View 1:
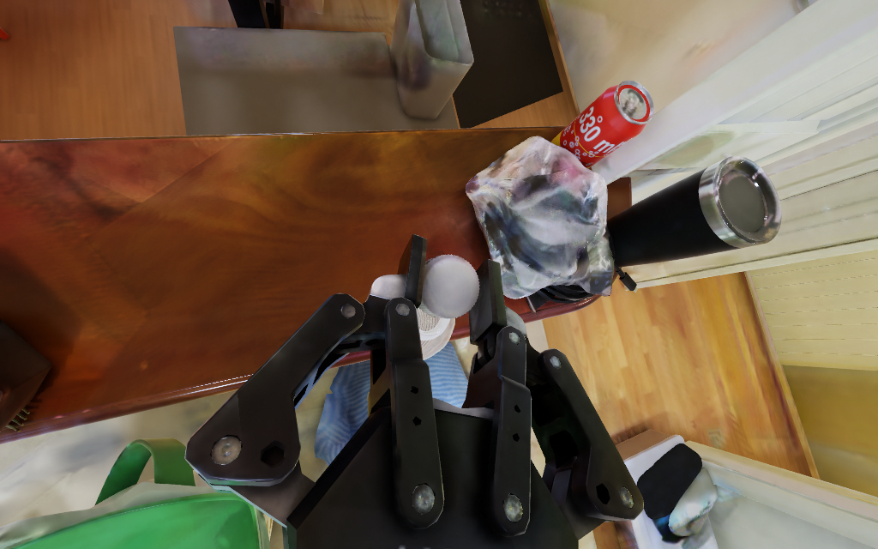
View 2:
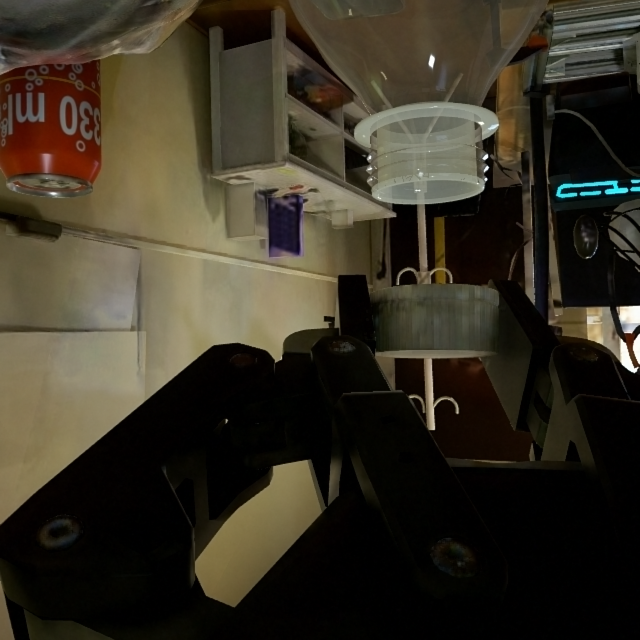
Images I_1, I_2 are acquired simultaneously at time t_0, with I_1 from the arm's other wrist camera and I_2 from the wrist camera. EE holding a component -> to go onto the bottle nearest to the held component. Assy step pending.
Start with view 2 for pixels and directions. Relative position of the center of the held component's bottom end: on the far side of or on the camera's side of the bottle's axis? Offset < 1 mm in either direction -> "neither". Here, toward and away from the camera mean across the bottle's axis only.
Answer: Far side
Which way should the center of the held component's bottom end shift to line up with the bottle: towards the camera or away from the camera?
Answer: Towards
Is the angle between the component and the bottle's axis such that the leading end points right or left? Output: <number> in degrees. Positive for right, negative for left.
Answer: 1
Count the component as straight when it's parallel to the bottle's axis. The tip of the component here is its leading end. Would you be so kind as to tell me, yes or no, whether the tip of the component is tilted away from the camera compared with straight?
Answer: Yes
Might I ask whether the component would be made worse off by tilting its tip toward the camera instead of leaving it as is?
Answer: No
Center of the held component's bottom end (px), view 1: [440, 287]
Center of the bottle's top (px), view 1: [430, 311]
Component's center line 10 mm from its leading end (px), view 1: [447, 286]
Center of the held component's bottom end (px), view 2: [432, 294]
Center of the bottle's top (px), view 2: [427, 193]
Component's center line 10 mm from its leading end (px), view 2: [433, 335]
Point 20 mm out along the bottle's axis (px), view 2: [430, 281]
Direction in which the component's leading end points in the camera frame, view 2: [0.01, -0.99, 0.12]
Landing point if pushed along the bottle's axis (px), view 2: [429, 202]
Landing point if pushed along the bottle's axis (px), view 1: [429, 292]
